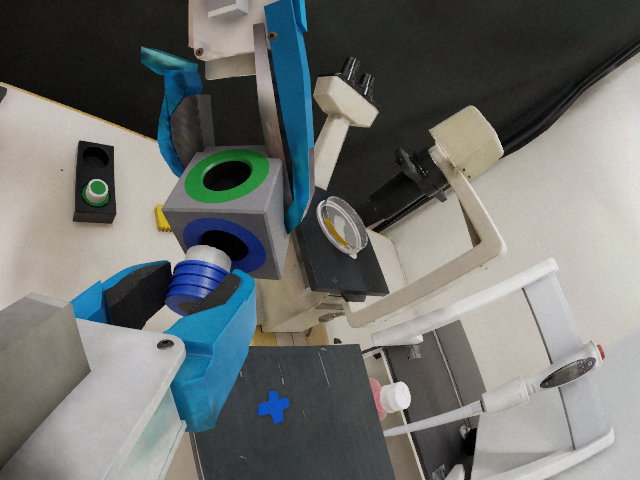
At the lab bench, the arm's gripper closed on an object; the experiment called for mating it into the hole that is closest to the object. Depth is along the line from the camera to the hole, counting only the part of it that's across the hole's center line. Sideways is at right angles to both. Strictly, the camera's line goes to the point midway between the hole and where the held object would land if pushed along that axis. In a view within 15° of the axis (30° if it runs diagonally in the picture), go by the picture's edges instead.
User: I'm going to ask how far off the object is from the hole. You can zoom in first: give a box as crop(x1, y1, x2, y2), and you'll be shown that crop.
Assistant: crop(150, 180, 290, 320)
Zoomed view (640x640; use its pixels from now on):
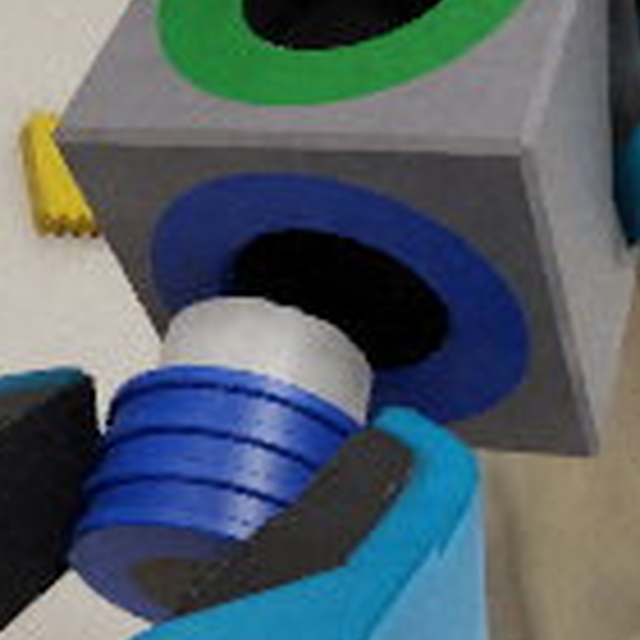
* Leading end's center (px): (270, 356)
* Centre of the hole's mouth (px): (334, 312)
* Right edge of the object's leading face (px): (370, 385)
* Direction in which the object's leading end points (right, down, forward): [0.02, -0.80, 0.60]
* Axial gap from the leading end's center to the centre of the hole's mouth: 3 mm
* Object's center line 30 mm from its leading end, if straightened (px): (209, 528)
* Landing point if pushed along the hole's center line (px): (276, 338)
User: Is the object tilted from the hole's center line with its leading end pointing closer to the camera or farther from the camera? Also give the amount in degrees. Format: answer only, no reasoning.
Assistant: Closer, 1 degree
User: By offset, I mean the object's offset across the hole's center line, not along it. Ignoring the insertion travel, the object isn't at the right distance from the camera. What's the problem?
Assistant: It's too far from the camera.
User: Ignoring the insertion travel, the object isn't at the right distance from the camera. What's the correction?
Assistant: Bring it closer to the camera.
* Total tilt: 5 degrees
